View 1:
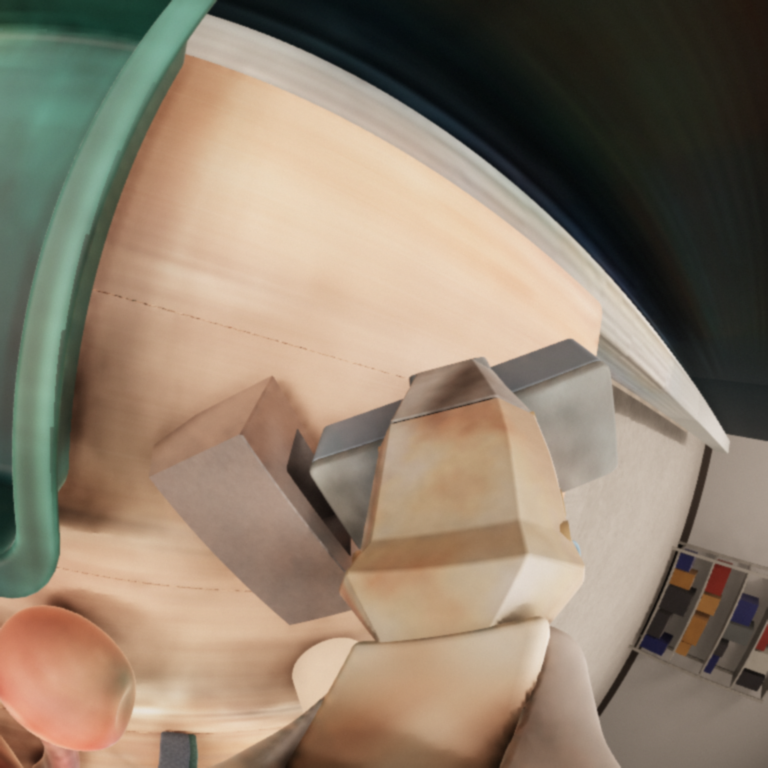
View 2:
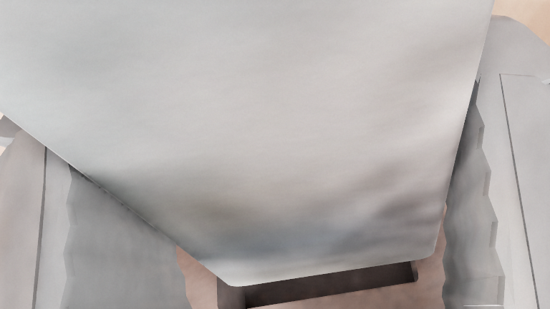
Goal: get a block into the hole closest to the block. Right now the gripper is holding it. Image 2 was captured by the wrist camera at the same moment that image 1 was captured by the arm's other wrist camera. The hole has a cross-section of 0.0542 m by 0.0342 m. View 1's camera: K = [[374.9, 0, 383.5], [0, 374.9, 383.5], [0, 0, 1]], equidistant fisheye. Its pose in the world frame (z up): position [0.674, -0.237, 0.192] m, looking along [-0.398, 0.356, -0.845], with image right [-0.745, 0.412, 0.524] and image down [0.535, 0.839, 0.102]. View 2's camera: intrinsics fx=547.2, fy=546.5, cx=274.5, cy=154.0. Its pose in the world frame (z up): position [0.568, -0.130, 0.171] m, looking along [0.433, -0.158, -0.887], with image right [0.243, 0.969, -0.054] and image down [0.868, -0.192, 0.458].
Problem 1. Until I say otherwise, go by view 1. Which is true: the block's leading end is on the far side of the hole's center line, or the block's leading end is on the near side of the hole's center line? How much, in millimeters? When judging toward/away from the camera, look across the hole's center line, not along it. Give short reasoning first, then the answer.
View 1: leading end at (340, 491), hole at (323, 493)
View 2: leading end at (321, 213), hole at (308, 237)
Let g be the gap along the axis, d the offset away from view 1's camera, and s the offset downward in view 1
s ≈ 2.2 mm
In view 1 it looks 7.5 mm out along the axis: 0.94 g + 0.34 d = 7.5
In view 2 it looks 6.0 mm across the axis (right is positive): 0.77 d + 0.64 s = 6.0
Solving: g = 5.8 mm, d = 6.0 mm
=> 6.0 mm to the far side
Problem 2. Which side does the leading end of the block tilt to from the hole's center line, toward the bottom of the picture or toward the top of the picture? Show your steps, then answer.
Leading end at (340, 491)
50 mm back along its center line: (444, 460)
If it were straight, that would be at (441, 449)
The difference has a component of 11.0 px toward the bottom of the picture
At about 2.28 px/mm, that's 11.0 / 2.28 = 4.8 mm
Its tail end leans asin(4.8 / 50) = 6° that way, so its leading end points toward the top of the picture
=> up
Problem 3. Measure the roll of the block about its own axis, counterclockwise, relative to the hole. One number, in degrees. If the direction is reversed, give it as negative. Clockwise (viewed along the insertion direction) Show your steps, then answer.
Across its leading end, its midline runs from (314, 448) to (362, 528)
Matched to the hole, that would run from (314, 448) to (362, 528)
So it's rolled about 0°
=> 0
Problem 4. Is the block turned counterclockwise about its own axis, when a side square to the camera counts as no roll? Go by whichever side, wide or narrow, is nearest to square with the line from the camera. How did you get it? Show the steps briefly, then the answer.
Across its leading end, its midline runs from (314, 448) to (362, 528)
Square to the camera, that would run from (325, 438) to (355, 544)
So it's rolled about 36° counterclockwise
=> yes
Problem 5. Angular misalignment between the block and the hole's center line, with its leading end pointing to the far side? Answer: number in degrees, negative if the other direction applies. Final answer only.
5
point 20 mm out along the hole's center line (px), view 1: (363, 477)
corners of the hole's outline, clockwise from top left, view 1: (297, 427), (350, 509), (350, 557), (285, 469)
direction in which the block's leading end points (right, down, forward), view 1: [-0.92, 0.33, 0.19]
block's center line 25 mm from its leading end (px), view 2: (308, 179)
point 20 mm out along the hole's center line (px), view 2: (293, 206)
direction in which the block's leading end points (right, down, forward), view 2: [0.19, 0.42, 0.89]
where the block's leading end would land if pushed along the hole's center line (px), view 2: (324, 222)
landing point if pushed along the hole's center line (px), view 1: (328, 496)
